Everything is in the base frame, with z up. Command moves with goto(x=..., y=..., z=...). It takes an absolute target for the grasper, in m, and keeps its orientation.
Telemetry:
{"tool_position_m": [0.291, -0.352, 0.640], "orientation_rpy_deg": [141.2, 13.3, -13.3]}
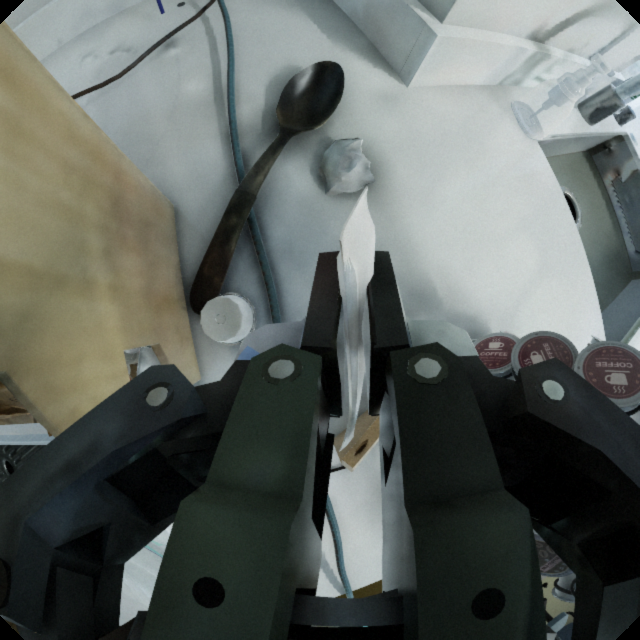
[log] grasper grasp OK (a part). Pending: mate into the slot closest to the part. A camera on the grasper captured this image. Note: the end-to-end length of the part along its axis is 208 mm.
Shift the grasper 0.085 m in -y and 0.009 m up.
goto(x=0.291, y=-0.437, z=0.649)
